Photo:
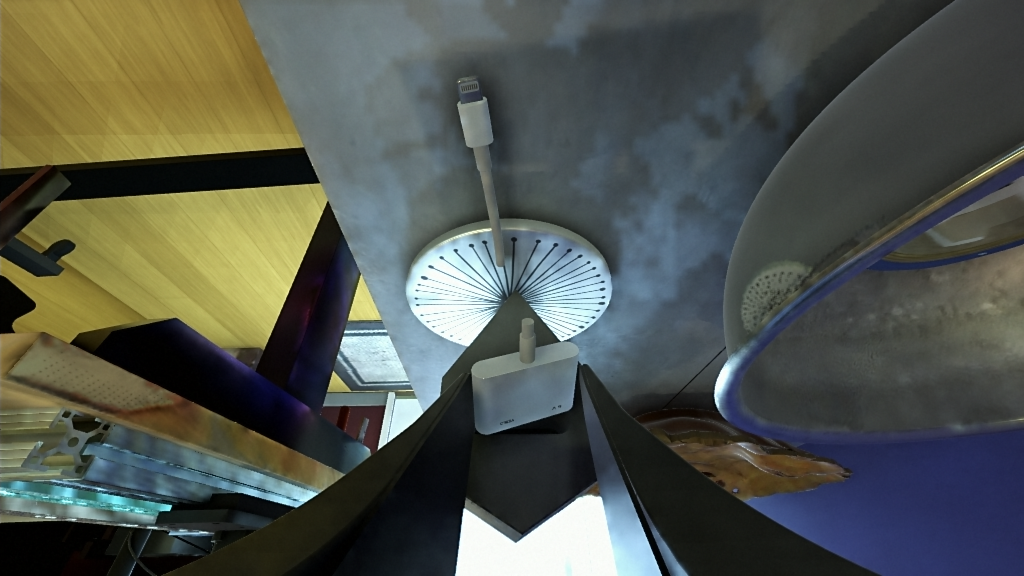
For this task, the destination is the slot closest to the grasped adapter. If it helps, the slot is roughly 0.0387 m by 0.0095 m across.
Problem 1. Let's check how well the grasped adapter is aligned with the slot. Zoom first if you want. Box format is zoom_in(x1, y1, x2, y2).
zoom_in(430, 300, 610, 480)
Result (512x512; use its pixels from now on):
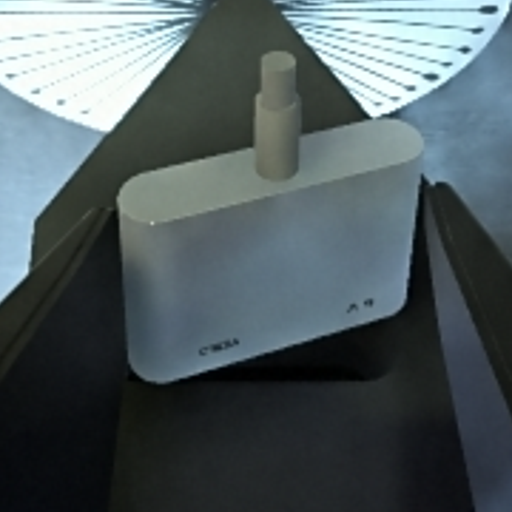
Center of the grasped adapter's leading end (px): [271, 323]
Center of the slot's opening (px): [254, 345]
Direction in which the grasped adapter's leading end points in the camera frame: [-0.01, 0.87, 0.49]
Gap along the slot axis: 6.7 mm
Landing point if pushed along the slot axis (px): [268, 340]
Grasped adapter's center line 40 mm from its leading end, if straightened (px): [297, 184]

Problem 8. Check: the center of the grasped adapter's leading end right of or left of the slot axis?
Right

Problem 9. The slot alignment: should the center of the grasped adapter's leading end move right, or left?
Left

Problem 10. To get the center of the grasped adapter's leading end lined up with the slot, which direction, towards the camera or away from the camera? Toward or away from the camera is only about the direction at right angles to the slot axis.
Towards

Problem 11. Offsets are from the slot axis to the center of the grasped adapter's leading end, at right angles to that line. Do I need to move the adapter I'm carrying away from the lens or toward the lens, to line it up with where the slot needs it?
I need to move it toward the lens.

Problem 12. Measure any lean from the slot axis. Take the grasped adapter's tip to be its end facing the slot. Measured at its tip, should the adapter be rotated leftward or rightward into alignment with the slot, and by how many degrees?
Leftward, 6°

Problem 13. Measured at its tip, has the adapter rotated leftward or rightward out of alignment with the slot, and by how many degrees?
Rightward, 6°

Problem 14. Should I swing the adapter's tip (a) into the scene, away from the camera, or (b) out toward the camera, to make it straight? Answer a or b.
a

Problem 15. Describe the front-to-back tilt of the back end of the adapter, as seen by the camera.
Leaning away from the camera

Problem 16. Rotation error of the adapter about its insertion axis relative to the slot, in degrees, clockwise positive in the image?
-19

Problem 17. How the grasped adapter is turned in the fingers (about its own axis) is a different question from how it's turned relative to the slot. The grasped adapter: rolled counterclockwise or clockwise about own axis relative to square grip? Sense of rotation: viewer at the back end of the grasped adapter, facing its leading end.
Counterclockwise

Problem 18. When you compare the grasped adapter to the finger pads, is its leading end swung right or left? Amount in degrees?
Left, 8 degrees
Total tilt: 23 degrees
